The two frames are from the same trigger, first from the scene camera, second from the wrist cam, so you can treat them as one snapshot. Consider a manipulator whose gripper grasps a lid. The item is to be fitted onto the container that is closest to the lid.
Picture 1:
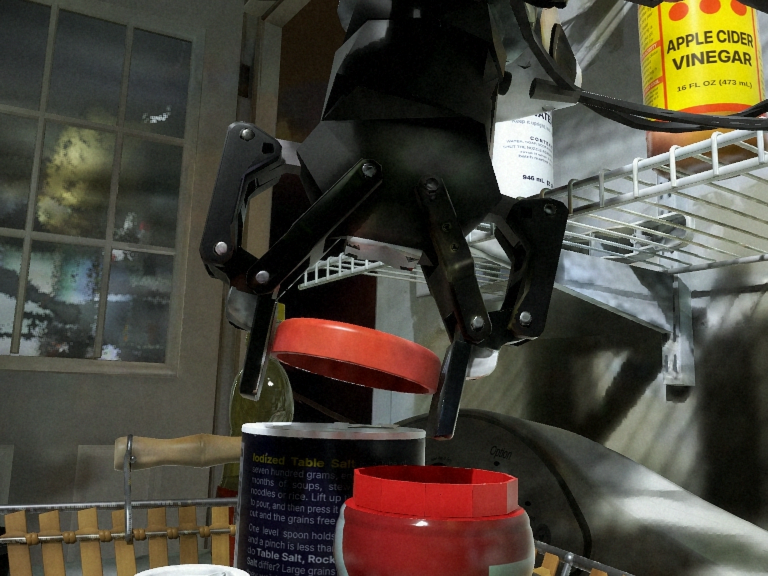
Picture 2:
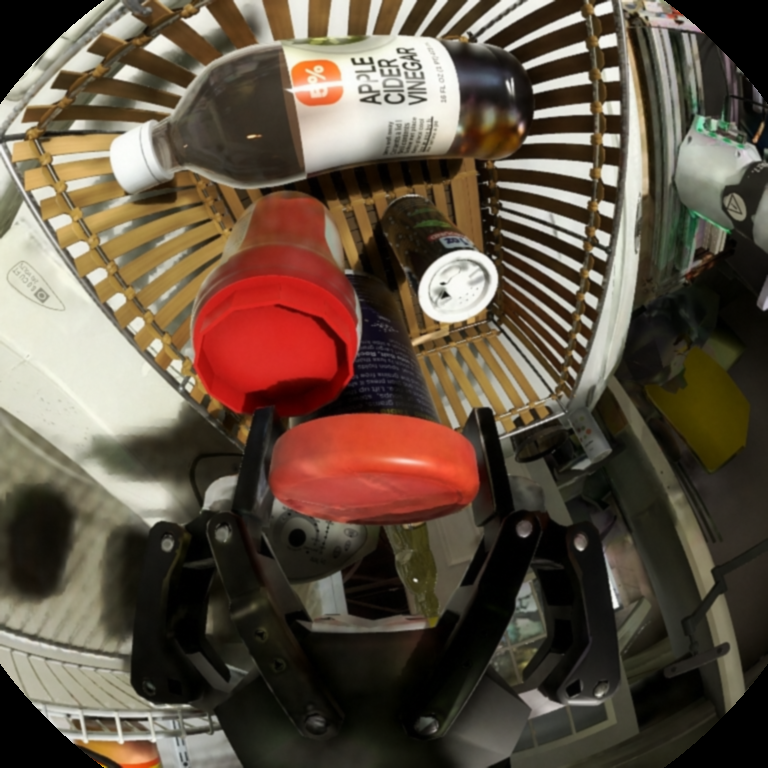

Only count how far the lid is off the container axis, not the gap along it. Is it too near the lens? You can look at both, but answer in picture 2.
No
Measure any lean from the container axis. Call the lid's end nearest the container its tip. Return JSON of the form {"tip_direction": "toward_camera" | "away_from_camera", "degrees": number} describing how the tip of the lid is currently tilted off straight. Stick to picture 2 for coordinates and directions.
{"tip_direction": "toward_camera", "degrees": 5}
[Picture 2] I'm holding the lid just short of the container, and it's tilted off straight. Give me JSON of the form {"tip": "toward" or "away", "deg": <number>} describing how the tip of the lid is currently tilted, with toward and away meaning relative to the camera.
{"tip": "toward", "deg": 5}
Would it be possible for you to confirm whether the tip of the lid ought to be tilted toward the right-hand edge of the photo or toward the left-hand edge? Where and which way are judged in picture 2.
It ought to be tilted toward the left-hand edge.
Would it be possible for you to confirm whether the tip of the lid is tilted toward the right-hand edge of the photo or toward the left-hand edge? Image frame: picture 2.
It is tilted toward the right-hand edge.
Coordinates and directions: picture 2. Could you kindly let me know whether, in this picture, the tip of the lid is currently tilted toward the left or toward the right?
The tip is tilted toward the right.
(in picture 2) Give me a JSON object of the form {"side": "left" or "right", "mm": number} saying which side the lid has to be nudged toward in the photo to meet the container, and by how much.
{"side": "left", "mm": 31.2}
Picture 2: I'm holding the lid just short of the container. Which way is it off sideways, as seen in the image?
Right.
